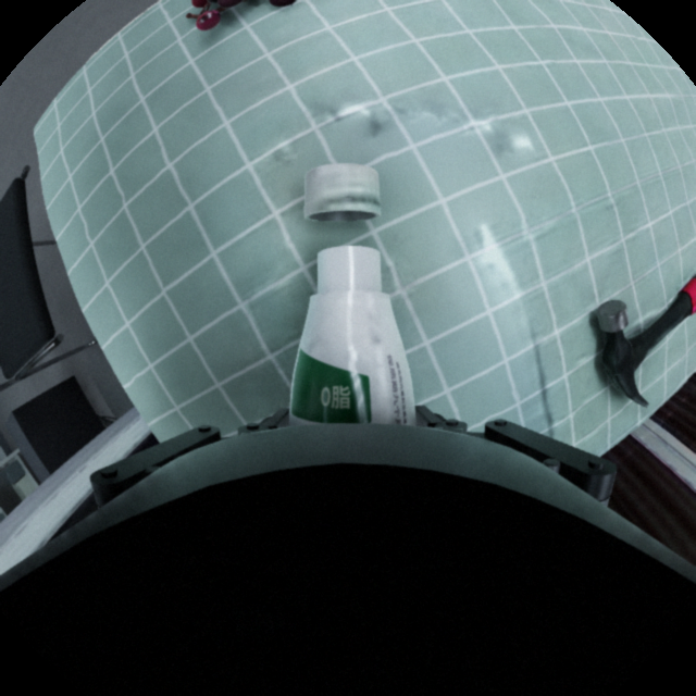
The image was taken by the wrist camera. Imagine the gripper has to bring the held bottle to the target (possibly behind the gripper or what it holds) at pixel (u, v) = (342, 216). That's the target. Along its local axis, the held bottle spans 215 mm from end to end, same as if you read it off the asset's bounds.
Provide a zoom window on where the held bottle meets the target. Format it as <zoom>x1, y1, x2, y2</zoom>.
<zoom>210, 180, 580, 550</zoom>
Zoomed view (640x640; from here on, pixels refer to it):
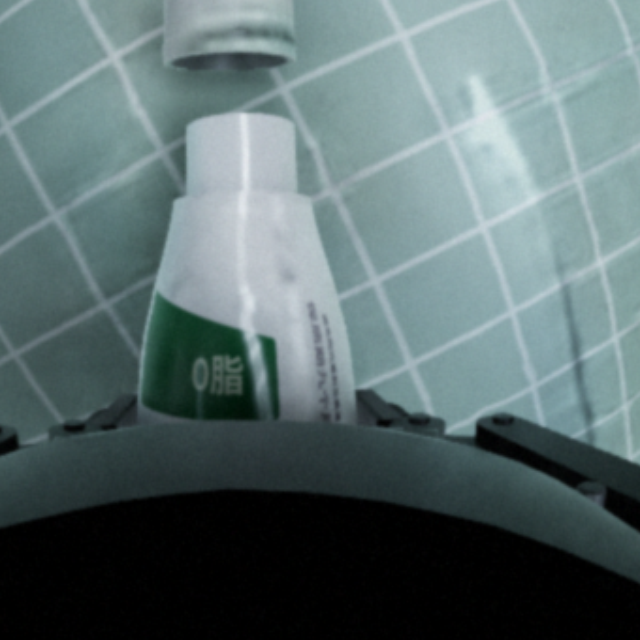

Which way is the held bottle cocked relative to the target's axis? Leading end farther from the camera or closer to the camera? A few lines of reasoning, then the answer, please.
If it were straight, the held bottle would be seen about 89° from end-on
It's seen about 75° from end-on
Its rear end leans 89 - 75 = 14° closer to the camera, so its leading end points farther from the camera
Answer: farther

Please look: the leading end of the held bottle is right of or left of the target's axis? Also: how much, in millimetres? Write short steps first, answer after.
Leading end at (240, 128), target at (229, 62)
Gap along the axis ≈ 19.5 mm
Pushed straight in, it lands at (238, 59)
Its miss has a component of 9.2 px right
Scale that way ≈ 3.57 px/mm
Offset = 9.2 / 3.57 = 2.6 mm
Answer: 2.6 mm right

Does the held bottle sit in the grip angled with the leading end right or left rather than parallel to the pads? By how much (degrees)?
0 degrees

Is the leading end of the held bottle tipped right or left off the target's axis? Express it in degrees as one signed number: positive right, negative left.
0
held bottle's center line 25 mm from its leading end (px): (242, 216)
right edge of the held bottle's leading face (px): (294, 127)
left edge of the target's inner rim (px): (170, 64)
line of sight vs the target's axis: 81 degrees
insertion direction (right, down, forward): [-0.02, -0.96, -0.28]
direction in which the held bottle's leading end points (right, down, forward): [-0.02, -1.00, -0.05]
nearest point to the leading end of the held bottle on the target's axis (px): (231, 128)
